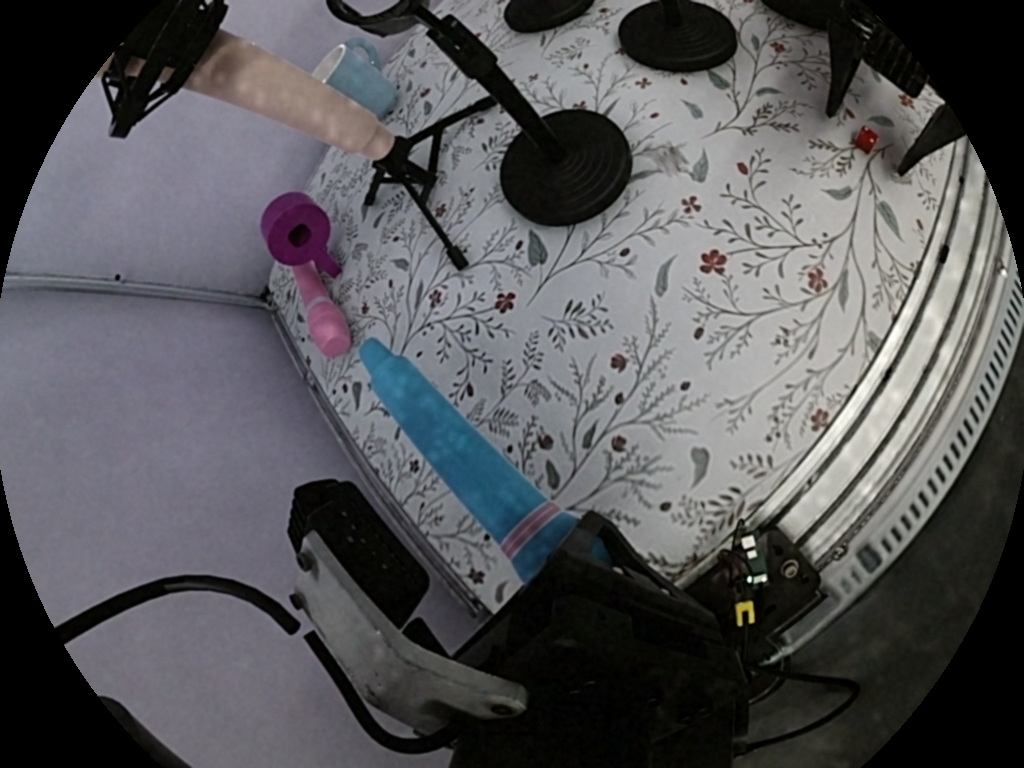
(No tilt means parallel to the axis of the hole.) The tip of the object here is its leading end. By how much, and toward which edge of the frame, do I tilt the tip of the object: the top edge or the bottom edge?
7° toward the top edge
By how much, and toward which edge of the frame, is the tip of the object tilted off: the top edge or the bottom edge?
7° toward the bottom edge
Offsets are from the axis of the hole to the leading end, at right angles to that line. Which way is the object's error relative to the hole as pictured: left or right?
Left
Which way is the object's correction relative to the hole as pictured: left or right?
Right
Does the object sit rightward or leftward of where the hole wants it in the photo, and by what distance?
Leftward, 9.1 mm
